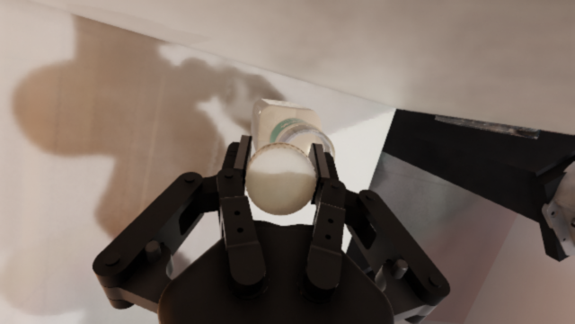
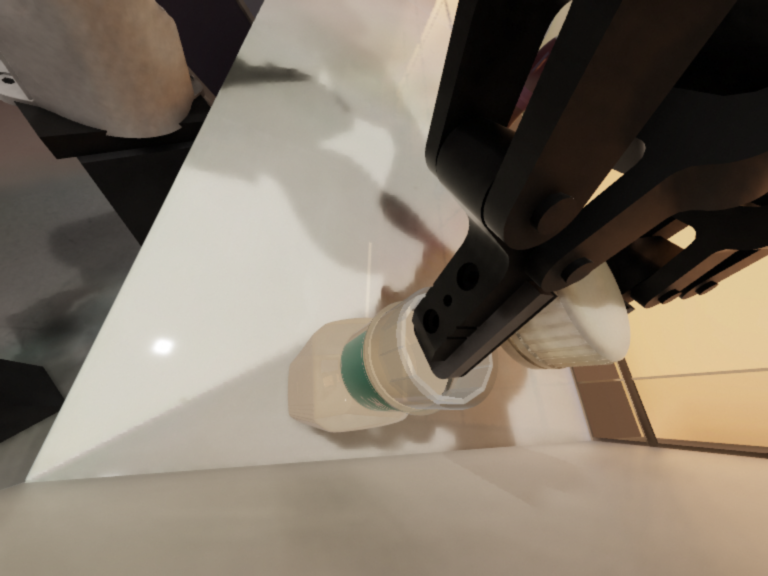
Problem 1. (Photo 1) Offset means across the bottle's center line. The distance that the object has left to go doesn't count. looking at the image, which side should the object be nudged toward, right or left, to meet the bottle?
right
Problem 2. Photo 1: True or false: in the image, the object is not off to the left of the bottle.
False
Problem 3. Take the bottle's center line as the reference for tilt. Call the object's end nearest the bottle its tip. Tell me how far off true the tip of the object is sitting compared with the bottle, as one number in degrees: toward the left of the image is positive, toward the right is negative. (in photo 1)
-5°
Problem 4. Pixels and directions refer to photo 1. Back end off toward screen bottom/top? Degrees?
Toward screen top, 5°
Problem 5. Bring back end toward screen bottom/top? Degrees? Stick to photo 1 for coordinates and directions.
Toward screen bottom, 5°
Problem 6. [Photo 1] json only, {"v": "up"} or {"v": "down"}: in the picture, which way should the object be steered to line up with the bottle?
{"v": "up"}
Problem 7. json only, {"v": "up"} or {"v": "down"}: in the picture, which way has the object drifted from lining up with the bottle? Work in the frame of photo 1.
{"v": "down"}
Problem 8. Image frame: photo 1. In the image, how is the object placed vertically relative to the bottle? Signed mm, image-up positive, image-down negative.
-6.6 mm
